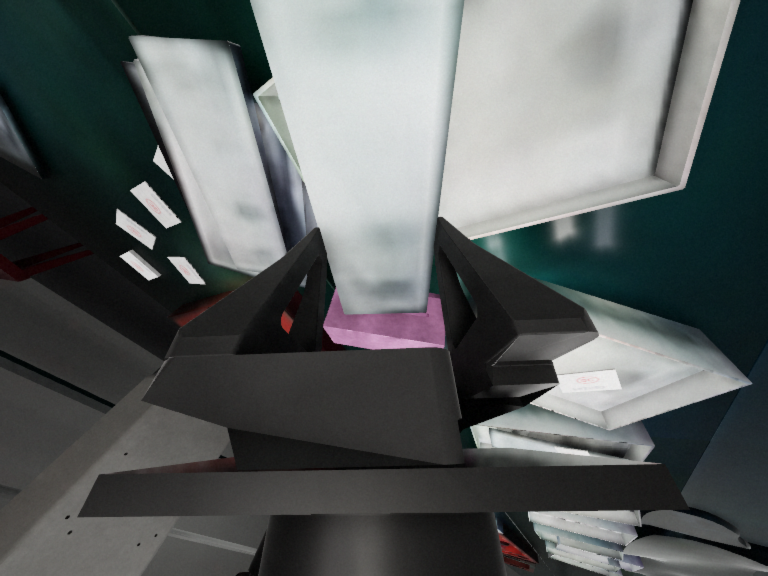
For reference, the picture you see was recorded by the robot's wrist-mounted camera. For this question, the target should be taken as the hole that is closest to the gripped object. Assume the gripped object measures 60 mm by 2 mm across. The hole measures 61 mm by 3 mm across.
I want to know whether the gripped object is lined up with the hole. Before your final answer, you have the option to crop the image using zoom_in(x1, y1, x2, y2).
zoom_in(170, 0, 640, 470)
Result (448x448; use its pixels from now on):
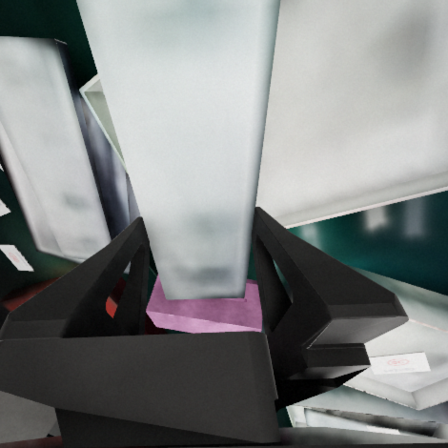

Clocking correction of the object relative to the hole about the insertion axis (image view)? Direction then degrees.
CW 10 deg

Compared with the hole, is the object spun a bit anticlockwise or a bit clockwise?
anticlockwise

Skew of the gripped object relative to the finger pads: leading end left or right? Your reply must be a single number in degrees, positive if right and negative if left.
0

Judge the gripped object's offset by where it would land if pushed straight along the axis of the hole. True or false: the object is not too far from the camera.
True

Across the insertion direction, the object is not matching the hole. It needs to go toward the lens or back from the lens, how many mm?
Back from the lens, 5.4 mm.

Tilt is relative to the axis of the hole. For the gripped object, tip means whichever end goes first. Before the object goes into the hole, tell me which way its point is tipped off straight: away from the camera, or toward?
Toward

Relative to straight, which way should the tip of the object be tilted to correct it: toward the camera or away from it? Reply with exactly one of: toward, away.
away
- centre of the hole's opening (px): [208, 295]
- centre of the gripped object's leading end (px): [205, 297]
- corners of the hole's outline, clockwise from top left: [172, 288], [246, 299], [246, 302], [171, 291]
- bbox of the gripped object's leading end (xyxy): [166, 295, 244, 299]
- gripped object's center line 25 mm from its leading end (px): [203, 275]
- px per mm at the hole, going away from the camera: 1.1
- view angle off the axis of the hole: 26°
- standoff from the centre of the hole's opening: 0.67 cm
